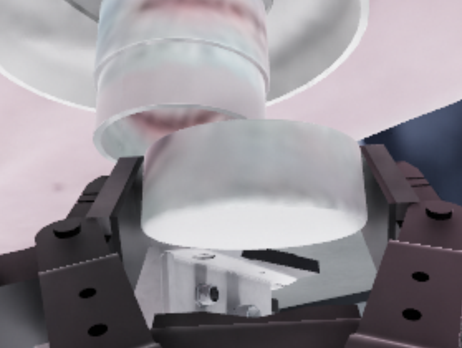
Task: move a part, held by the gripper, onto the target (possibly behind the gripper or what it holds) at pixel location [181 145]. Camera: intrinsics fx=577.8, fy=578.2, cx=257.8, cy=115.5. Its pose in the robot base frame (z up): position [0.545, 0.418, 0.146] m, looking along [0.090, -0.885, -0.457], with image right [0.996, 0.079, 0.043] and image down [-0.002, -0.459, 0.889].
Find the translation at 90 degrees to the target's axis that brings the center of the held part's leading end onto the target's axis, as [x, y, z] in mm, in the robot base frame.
[-18.5, -1.7, 0.0]
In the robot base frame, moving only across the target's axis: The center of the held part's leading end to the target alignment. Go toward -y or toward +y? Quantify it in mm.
1.7 mm -y
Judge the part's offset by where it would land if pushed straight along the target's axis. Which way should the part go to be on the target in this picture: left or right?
left
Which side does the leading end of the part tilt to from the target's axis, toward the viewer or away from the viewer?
Toward
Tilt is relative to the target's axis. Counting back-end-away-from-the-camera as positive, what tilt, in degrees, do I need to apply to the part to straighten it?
-4.9 degrees
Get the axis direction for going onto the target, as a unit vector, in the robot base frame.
[0.00, 0.00, -1.00]
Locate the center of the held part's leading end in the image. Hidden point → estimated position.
(252, 158)
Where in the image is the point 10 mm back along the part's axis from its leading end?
(253, 195)
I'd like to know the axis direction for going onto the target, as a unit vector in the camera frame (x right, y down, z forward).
[-0.04, -0.89, 0.46]
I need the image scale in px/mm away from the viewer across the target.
1.6
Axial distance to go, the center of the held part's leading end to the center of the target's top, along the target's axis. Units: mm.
4.4 mm
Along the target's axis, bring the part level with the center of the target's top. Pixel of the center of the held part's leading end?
(252, 142)
